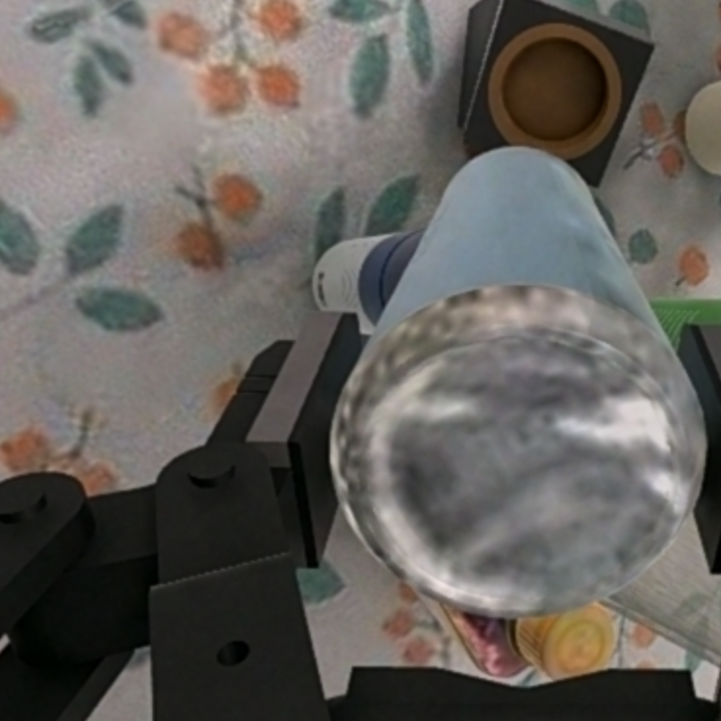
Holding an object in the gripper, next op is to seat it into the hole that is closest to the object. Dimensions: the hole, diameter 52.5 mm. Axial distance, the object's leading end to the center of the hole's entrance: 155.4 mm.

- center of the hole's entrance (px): (555, 95)
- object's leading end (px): (517, 229)
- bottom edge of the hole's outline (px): (554, 149)
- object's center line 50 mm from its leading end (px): (518, 275)
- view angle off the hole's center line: 14.1°
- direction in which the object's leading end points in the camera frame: [-0.04, -0.41, 0.91]
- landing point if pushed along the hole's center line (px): (516, 101)
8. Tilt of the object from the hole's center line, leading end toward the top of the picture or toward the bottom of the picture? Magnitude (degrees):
down, 9.4°
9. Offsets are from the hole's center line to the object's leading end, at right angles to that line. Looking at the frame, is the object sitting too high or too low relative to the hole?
Too low
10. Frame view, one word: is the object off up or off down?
down
